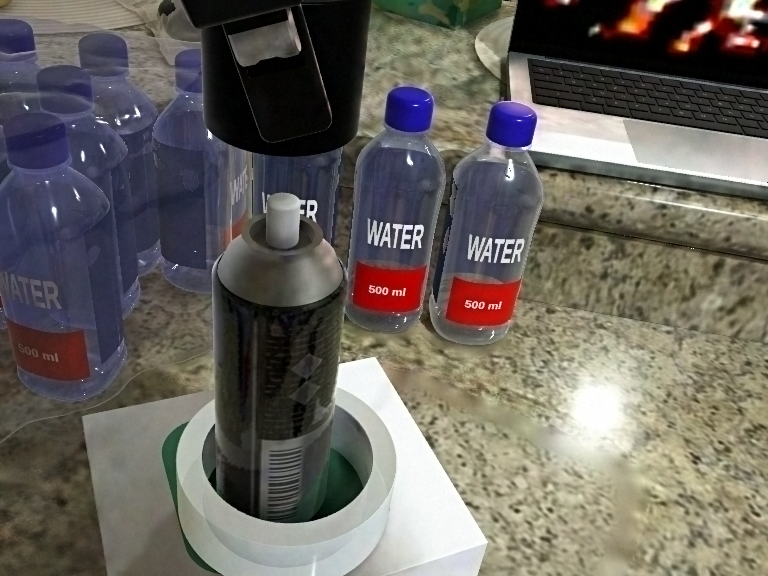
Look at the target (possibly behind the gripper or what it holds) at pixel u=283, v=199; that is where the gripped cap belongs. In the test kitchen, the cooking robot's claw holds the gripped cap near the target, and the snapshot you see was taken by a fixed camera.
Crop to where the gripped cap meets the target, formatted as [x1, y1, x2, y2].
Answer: [190, 50, 410, 270]
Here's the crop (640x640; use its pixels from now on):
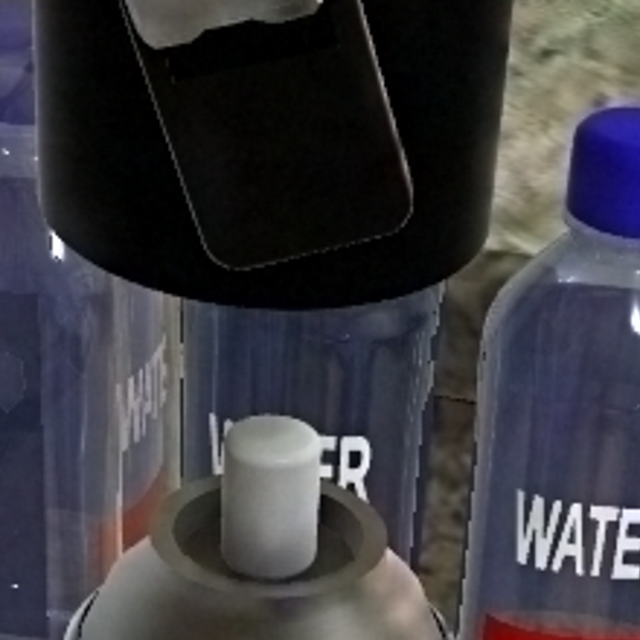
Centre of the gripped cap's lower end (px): [267, 202]
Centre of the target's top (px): [272, 434]
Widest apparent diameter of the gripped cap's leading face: 453 px
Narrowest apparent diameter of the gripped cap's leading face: 201 px
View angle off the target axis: 60 degrees
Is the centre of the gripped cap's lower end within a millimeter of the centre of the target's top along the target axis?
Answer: No
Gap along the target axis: 30.0 mm
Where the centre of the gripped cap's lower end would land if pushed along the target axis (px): [259, 431]
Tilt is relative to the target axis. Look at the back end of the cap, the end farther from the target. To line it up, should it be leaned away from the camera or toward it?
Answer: Away
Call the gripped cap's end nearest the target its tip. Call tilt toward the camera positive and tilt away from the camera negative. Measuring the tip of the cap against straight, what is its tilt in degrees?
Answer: -2°
